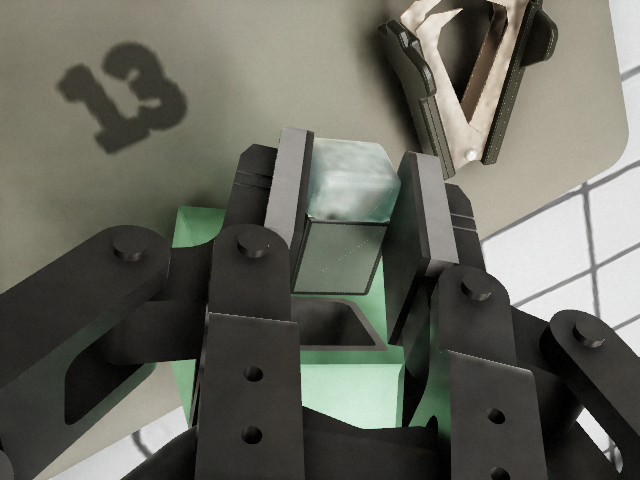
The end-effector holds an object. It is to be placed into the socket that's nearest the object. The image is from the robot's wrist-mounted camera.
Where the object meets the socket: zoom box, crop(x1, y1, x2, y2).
crop(140, 110, 470, 440)
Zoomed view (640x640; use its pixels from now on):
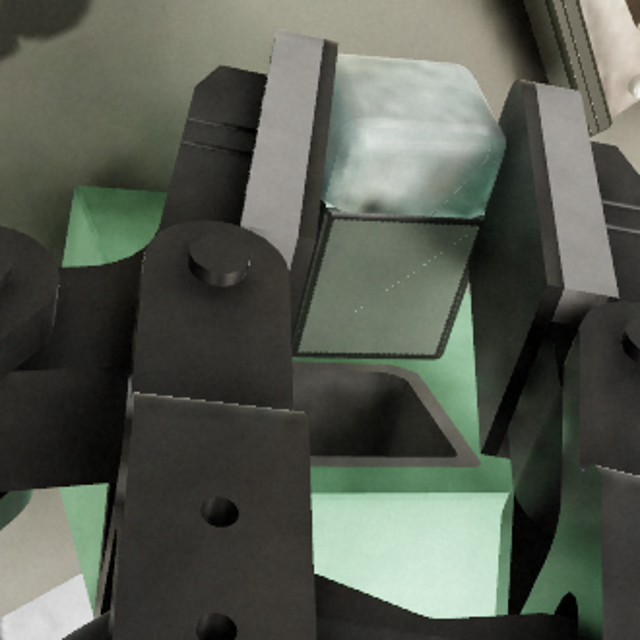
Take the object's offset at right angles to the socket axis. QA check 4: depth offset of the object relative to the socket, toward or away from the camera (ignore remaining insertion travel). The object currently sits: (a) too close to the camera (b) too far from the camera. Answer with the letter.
b
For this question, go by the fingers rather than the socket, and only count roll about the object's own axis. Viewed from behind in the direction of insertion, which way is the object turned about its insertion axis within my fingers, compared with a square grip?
Anticlockwise
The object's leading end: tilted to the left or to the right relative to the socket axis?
left
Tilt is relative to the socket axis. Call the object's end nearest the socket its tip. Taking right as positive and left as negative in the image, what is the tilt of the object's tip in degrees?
-2°
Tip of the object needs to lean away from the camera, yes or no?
No
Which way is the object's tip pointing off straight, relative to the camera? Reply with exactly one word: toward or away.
away
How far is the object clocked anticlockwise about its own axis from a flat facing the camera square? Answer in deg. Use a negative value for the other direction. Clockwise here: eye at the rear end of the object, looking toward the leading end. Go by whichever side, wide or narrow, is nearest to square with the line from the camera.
23
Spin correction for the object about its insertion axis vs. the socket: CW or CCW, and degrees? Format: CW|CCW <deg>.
CCW 3
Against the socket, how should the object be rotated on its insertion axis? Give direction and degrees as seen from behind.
Anticlockwise 3°
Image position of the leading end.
x=348, y=315
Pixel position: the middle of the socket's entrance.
x=346, y=411
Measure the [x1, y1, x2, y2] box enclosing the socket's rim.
[238, 367, 460, 457]
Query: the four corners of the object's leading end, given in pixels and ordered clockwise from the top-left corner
x=257, y=268, x=408, y=273, x=443, y=364, x=282, y=361
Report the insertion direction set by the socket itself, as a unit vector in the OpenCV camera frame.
[-0.22, 0.89, 0.39]
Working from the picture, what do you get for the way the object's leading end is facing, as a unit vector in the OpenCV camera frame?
[-0.22, 0.78, 0.59]
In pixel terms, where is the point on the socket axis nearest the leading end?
x=364, y=342
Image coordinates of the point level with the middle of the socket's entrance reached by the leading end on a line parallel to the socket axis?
x=331, y=382
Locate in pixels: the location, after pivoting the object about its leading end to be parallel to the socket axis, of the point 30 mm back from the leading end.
x=407, y=81
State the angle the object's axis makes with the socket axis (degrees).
13 deg
